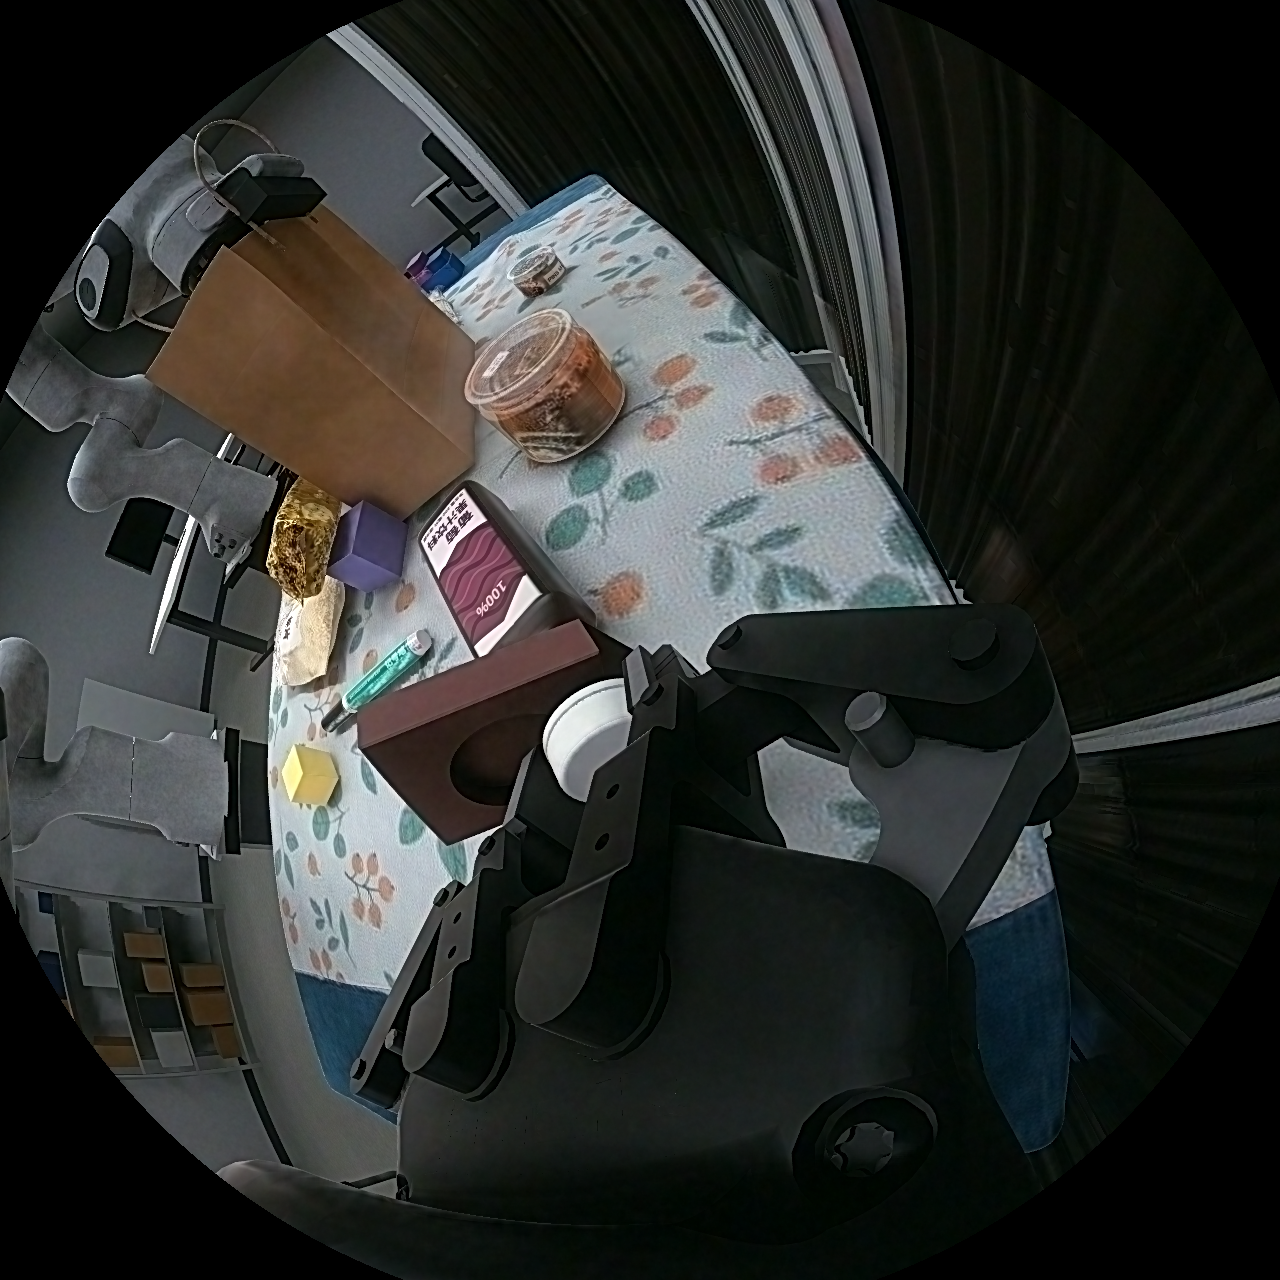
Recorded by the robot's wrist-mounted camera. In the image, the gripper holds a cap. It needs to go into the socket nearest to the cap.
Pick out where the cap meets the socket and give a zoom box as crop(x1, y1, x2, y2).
crop(380, 360, 860, 840)
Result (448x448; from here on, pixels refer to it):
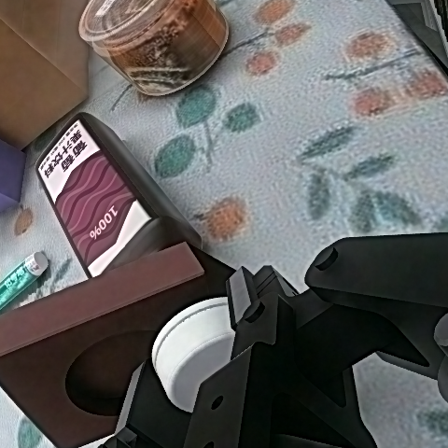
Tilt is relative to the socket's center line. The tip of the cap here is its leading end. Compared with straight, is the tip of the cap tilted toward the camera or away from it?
The tip is tilted 2° away from the camera.
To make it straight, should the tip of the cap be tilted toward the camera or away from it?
The tip should be tilted 2° toward the camera.
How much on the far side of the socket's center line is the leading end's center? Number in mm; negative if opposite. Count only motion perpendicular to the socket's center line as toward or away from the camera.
-9.4
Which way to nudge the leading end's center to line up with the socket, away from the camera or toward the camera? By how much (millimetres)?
away, 9.4 mm
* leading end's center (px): [209, 343]
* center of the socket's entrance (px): [128, 377]
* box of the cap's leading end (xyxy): [151, 295, 264, 384]
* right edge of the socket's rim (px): [185, 351]
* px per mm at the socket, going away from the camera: 1.9
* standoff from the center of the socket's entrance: 8.7 mm
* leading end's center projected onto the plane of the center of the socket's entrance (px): [199, 325]
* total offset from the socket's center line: 30.2 mm
